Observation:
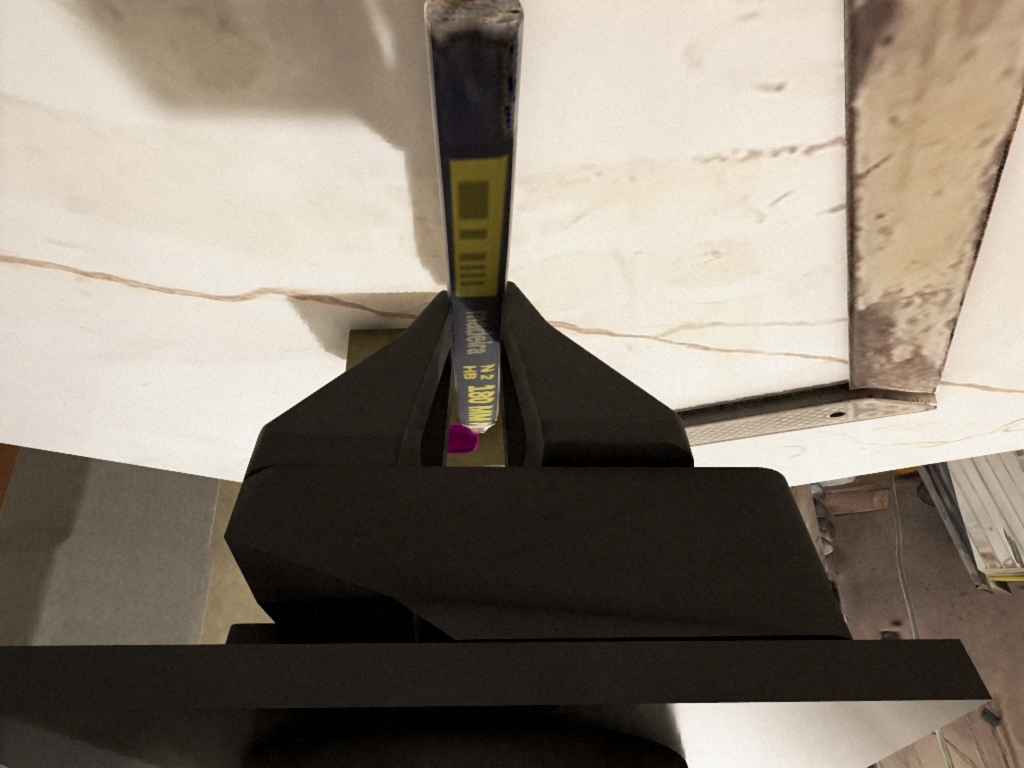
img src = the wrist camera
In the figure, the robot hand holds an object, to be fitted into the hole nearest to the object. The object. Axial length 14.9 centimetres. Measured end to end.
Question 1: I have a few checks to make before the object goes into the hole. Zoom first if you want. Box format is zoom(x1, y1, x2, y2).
zoom(400, 340, 560, 500)
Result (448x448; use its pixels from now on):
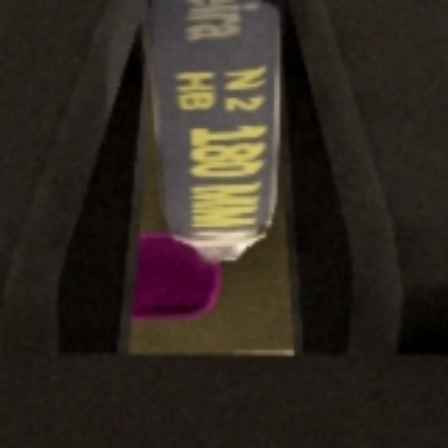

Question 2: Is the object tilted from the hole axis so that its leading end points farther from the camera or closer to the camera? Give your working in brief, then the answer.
If it were straight, the object would be seen about 19° from end-on
It's seen about 22° from end-on
Its back end leans 22 - 19 = 3° farther from the camera, so its leading end points closer to the camera
Answer: closer

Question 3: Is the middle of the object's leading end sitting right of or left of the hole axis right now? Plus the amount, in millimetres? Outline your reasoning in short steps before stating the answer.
Leading end at [220, 256], hole at [153, 276]
Gap along the axis ≈ 8.2 mm
Pushed straight in, it lands at [225, 275]
Its miss has a component of 68.9 px right
Scale that way ≈ 7.66 px/mm
Offset = 68.9 / 7.66 = 9.0 mm
Answer: right, 9.0 mm

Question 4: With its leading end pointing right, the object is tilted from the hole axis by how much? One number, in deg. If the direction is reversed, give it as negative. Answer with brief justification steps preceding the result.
Leading end at [220, 256]
50 mm back along its center line: [219, 67]
If it were straight, that would be at [177, 100]
The difference has a component of 50.0 px right
At about 10.04 px/mm, that's 50.0 / 10.04 = 5.0 mm
Its back end leans asin(5.0 / 50) = 6° that way, so its leading end points left
Answer: -6

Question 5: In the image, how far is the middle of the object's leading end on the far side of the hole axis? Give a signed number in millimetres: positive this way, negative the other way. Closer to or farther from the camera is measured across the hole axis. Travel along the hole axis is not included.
-3.2

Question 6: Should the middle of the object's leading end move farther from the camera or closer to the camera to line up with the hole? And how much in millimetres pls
farther, 3.2 mm
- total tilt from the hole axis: 6°
